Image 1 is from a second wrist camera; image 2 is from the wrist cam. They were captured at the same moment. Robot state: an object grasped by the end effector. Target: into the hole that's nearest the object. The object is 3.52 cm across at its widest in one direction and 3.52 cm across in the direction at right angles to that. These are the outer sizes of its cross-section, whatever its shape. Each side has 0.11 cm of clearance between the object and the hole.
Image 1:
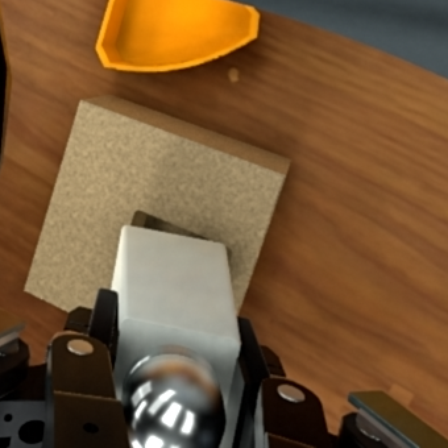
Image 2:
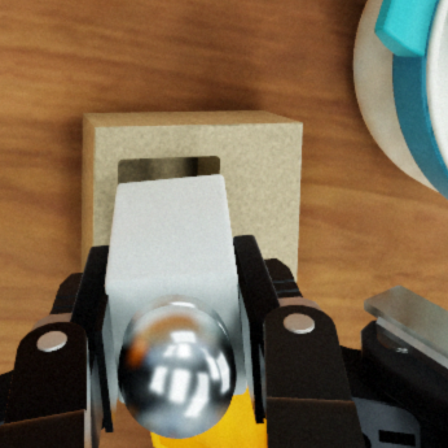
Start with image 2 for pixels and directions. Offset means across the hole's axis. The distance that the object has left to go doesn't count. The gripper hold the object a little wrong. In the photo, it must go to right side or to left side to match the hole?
Right side

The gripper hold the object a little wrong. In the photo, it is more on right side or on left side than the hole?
Left side

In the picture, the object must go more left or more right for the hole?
More right

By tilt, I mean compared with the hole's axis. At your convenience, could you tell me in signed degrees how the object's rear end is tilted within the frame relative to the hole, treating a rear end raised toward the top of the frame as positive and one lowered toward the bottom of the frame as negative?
-2°

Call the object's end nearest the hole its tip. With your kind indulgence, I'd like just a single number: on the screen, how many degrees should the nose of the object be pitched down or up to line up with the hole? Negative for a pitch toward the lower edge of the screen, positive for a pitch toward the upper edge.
-2°

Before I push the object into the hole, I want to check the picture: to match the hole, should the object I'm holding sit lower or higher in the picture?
higher

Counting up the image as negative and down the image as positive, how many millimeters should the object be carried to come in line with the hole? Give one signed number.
-2.6 mm

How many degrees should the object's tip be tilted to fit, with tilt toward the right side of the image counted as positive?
-16°

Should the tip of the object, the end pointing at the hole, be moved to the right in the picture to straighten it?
No

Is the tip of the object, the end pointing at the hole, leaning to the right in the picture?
Yes

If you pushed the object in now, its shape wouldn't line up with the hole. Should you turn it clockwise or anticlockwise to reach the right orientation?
Turn it clockwise.

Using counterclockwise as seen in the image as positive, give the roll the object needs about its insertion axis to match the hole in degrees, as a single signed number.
-7
